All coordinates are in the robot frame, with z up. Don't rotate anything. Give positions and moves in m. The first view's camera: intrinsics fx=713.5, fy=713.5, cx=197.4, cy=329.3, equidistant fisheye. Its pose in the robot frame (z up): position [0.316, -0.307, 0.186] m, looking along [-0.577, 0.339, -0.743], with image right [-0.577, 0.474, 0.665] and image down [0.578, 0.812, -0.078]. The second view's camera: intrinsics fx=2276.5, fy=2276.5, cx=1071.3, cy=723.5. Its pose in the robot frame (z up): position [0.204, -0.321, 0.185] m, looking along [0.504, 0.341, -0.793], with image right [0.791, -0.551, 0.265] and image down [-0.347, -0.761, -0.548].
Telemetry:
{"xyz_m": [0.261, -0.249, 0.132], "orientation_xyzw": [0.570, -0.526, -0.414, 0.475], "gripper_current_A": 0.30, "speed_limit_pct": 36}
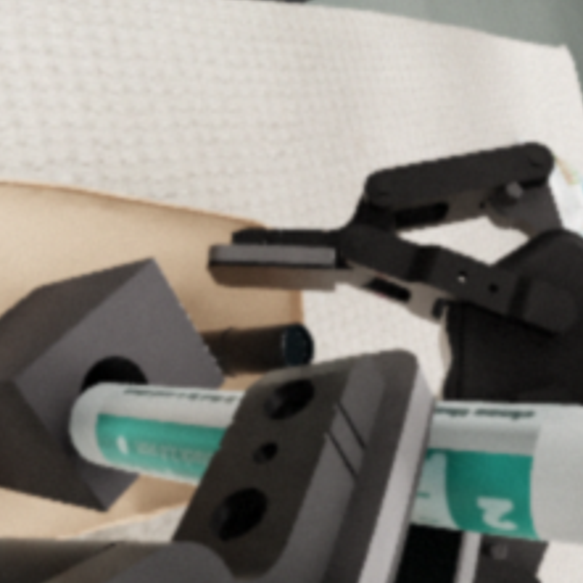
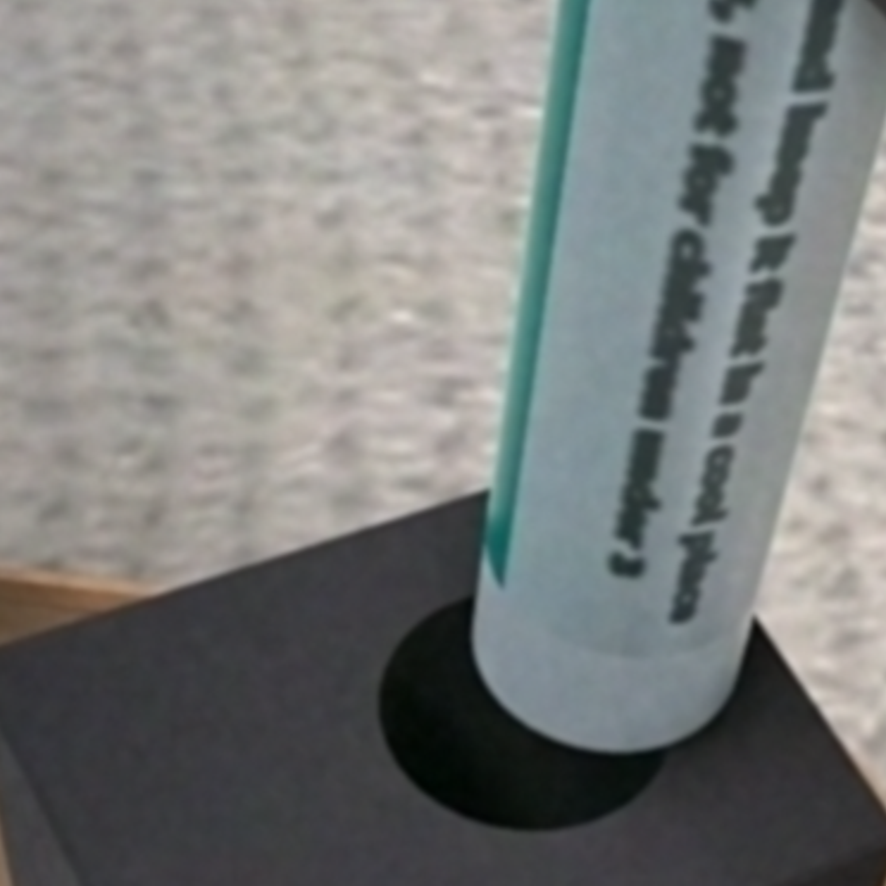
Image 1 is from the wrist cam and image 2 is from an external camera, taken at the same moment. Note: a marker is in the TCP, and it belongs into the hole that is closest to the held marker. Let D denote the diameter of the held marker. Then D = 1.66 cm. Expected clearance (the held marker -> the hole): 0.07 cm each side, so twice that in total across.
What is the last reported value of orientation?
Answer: [0.570, -0.526, -0.414, 0.475]
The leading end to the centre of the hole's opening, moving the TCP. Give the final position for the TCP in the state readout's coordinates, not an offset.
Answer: [0.255, -0.250, 0.131]
